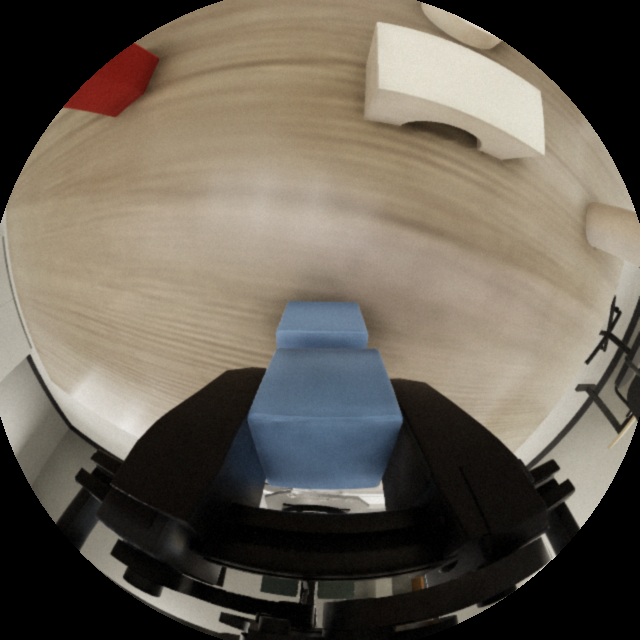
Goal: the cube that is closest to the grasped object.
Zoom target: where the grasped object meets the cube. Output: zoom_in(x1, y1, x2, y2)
zoom_in(180, 250, 440, 510)
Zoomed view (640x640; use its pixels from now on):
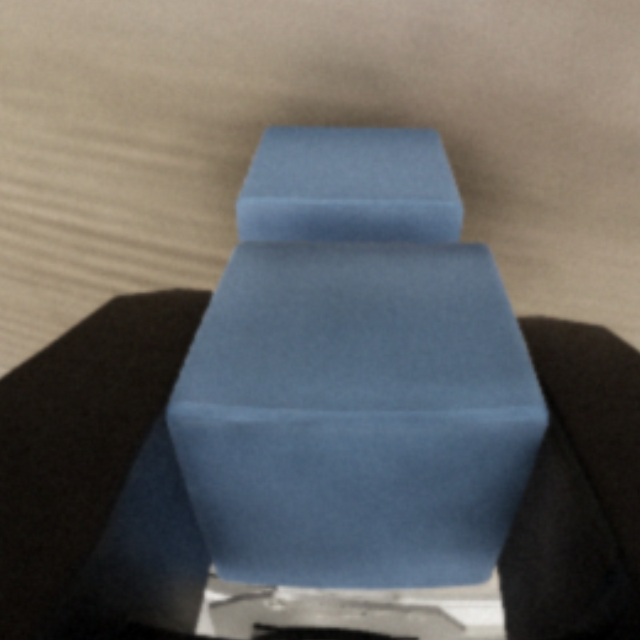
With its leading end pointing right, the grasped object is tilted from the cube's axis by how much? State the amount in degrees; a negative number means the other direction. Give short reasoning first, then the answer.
Leading end at x=361, y=339
20 mm back along its center line: x=359, y=465
If it were straight, that would be at x=357, y=475
The difference has a component of 1.7 px right
At about 10.21 px/mm, that's 1.7 / 10.21 = 0.2 mm
Its back end leans asin(0.2 / 20) = 1° that way, so its leading end points left
Answer: -1
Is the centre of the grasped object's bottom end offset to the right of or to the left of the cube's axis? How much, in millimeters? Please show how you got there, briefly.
Leading end at x=361, y=339, cube at x=347, y=295
Gap along the axis ≈ 9.0 mm
Pushed straight on, it lands at x=362, y=294
Its miss has a component of 15.4 px right
Scale that way ≈ 7.3 px/mm
Offset = 15.4 / 7.3 = 2.1 mm
Answer: right, 2.1 mm
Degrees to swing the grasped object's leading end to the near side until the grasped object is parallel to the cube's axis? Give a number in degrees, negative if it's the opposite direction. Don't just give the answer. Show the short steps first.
If it were straight, the grasped object would be seen about 44° from end-on
It's seen about 39° from end-on
Its back end leans 44 - 39 = 5° to the near side, so its leading end points to the far side
Answer: 5
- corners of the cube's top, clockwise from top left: x=230, y=201, x=466, y=207, x=442, y=368, x=250, y=362
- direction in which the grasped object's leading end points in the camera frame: [0.03, -0.38, 0.93]
